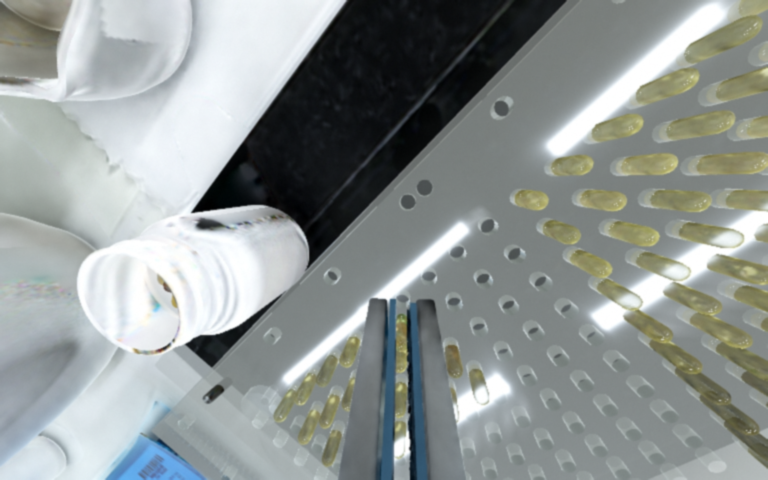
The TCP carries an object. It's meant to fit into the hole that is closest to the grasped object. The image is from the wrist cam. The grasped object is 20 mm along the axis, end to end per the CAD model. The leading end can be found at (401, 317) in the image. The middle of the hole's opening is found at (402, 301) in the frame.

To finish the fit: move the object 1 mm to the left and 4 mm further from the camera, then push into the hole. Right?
Not yet. That move goes the wrong way. Tilt the object's rear end 4.6 deg to the left, pivoting on its leading end. Move the object 1 mm to the left and 4 mm nearer to the camera. Then push it straight in.
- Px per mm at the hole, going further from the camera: 2.2
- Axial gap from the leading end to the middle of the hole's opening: 5 mm
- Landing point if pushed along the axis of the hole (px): (402, 310)
